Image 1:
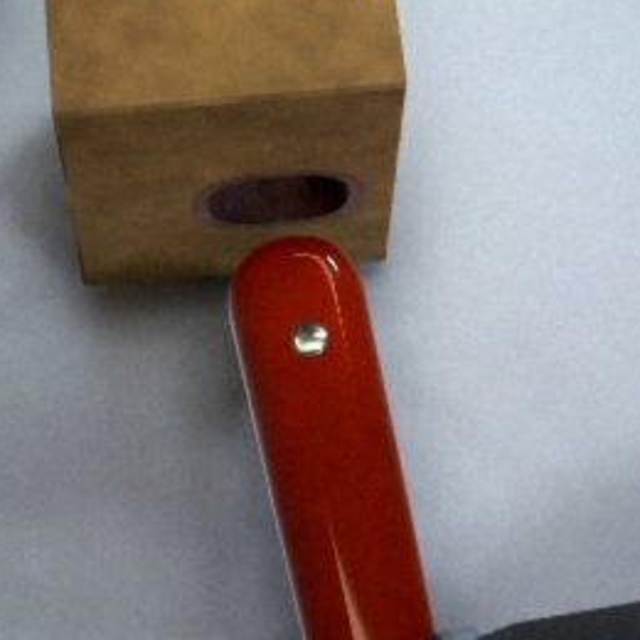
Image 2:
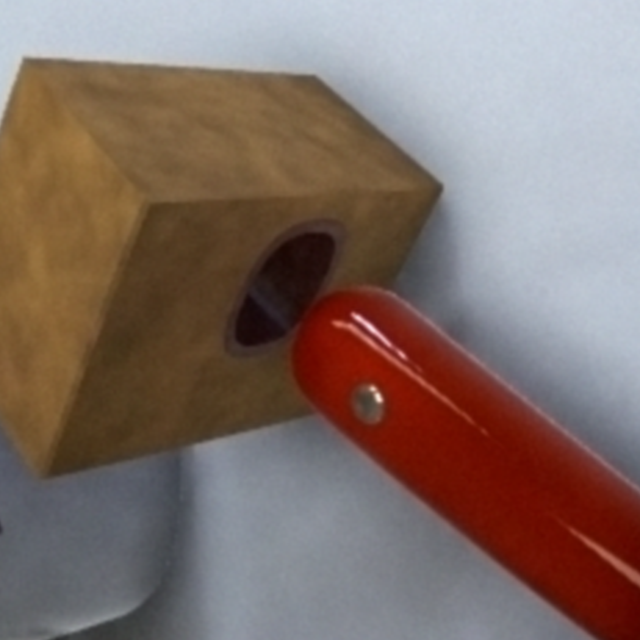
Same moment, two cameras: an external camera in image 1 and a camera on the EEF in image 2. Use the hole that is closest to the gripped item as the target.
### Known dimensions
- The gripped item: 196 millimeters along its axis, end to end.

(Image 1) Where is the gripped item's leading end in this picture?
(283, 242)
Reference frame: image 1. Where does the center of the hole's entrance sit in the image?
(278, 200)
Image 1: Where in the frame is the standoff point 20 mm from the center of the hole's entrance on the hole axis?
(293, 339)
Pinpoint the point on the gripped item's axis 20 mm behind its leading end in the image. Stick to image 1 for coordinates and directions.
(314, 381)
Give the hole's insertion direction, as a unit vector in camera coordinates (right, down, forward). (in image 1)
[-0.08, -0.90, 0.44]
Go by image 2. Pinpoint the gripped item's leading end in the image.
(314, 319)
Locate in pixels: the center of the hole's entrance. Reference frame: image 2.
(285, 290)
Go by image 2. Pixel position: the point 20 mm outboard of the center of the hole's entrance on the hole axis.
(383, 390)
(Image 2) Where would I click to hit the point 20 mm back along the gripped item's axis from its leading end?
(423, 409)
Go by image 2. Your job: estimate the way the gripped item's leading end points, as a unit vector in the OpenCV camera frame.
[-0.74, -0.47, 0.49]
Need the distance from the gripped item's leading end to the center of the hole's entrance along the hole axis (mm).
6.1 mm
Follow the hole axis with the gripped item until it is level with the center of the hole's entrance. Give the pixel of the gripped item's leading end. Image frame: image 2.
(286, 289)
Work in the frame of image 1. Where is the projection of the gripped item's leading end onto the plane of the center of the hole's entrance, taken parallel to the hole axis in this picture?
(278, 200)
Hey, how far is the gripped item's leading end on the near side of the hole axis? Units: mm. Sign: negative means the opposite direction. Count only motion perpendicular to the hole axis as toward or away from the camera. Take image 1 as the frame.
-0.1
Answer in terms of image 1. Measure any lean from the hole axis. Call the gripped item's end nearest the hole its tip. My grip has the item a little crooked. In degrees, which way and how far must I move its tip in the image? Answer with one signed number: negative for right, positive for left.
-6°
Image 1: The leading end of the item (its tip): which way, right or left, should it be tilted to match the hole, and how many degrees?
Right, 6°
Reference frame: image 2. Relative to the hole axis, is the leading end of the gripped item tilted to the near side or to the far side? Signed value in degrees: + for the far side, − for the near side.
4
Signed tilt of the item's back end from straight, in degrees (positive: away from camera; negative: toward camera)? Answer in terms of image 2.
-4°
